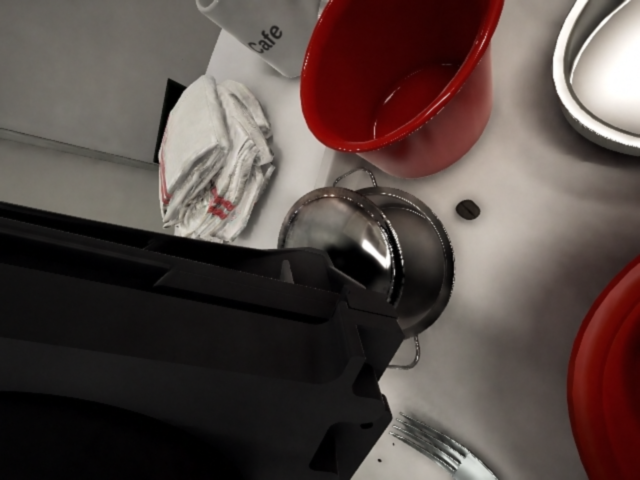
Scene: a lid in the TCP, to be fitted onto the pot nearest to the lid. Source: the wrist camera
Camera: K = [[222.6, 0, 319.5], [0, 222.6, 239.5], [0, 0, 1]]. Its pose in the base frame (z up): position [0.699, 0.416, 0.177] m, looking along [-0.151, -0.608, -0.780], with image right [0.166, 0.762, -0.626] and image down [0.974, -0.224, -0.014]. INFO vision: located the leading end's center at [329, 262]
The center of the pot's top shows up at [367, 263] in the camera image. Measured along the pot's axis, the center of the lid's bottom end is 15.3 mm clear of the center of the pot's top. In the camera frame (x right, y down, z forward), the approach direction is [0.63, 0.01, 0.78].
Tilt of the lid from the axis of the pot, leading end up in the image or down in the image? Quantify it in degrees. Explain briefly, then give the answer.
Leading end at [329, 262]
10 mm back along its center line: [319, 265]
If it were straight, that would be at [319, 263]
The difference has a component of 1.9 px down in the image
At about 1.64 px/mm, that's 1.9 / 1.64 = 1.2 mm
Its tail end leans asin(1.2 / 10) = 7° that way, so its leading end points up in the image
So: up, 7°
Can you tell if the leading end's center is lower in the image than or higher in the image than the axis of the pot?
higher
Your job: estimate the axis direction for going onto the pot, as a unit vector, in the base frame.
[0.00, 0.00, -1.00]
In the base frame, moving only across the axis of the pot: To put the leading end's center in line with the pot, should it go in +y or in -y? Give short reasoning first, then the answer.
Move down in the image ≈ 3.1 mm, along [1.00, -0.06, 0.00]
Move away from the camera ≈ -19.1 mm, along [-0.06, -1.00, 0.00]
y: 3.1 × -0.06 + -19.1 × -1.0 = 18.9 mm
So: +y
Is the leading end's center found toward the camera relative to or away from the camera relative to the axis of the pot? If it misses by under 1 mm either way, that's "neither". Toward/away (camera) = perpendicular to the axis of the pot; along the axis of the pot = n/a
away
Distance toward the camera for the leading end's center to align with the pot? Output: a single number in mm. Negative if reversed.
19.1
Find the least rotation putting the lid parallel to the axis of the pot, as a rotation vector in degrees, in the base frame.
[0, -7, 0]
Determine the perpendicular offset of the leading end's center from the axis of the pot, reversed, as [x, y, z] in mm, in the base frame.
[4.2, 18.9, 0.0]
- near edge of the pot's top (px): [454, 252]
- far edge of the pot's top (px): [310, 269]
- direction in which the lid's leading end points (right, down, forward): [0.60, -0.10, 0.79]
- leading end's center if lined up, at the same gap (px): [355, 264]
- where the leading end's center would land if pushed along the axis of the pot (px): [342, 261]
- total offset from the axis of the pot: 19.3 mm
